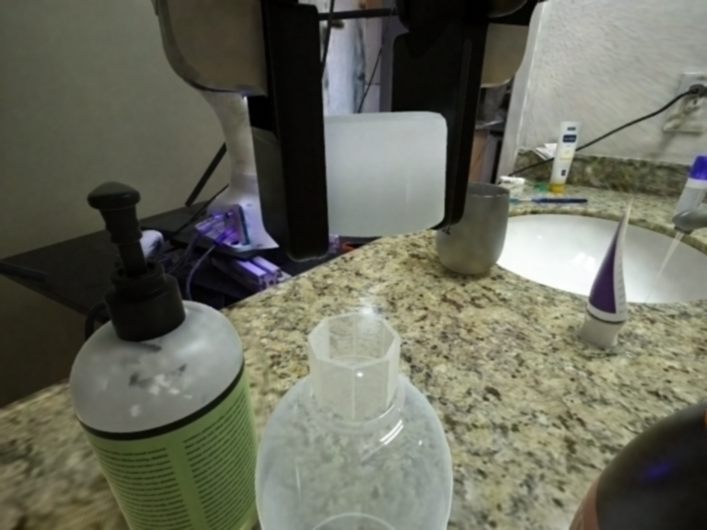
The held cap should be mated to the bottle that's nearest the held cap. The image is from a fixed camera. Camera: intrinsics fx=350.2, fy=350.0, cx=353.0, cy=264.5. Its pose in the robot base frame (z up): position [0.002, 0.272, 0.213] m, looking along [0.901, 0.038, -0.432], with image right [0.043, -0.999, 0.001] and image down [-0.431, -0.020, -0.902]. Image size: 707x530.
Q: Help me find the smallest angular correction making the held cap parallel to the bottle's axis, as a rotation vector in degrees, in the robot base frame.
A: [3, -4, 0]

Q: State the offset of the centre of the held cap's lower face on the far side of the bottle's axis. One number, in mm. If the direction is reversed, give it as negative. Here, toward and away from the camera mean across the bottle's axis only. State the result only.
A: -2.7

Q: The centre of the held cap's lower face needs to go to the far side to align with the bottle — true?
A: Yes

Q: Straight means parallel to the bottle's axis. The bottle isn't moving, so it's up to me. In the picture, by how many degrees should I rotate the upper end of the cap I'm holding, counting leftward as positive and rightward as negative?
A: -2°

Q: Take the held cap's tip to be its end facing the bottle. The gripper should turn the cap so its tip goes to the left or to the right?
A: So the tip goes to the left.

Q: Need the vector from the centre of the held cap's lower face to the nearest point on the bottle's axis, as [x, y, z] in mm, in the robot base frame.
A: [2.7, 3.6, 0.0]

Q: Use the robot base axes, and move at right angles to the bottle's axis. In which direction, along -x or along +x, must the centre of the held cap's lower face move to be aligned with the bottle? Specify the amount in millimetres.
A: 2.7 mm +x

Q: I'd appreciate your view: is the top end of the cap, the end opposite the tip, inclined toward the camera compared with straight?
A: No

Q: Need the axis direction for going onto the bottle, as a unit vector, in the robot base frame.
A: [0.00, 0.00, -1.00]

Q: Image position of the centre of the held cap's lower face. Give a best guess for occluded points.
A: (371, 216)

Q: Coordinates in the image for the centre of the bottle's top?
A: (354, 337)

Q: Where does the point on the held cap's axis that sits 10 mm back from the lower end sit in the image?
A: (370, 166)

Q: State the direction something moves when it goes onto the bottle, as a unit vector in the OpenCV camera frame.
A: [0.00, 0.90, 0.43]

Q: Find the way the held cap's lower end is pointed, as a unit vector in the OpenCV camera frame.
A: [0.04, 0.93, 0.37]

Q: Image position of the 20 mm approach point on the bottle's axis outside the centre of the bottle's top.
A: (354, 266)

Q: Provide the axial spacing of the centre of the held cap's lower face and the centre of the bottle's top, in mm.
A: 32.7

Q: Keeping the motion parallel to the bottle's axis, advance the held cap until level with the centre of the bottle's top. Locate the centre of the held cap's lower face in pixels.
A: (368, 344)

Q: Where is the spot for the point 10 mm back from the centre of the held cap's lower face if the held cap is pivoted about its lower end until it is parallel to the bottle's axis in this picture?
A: (372, 167)
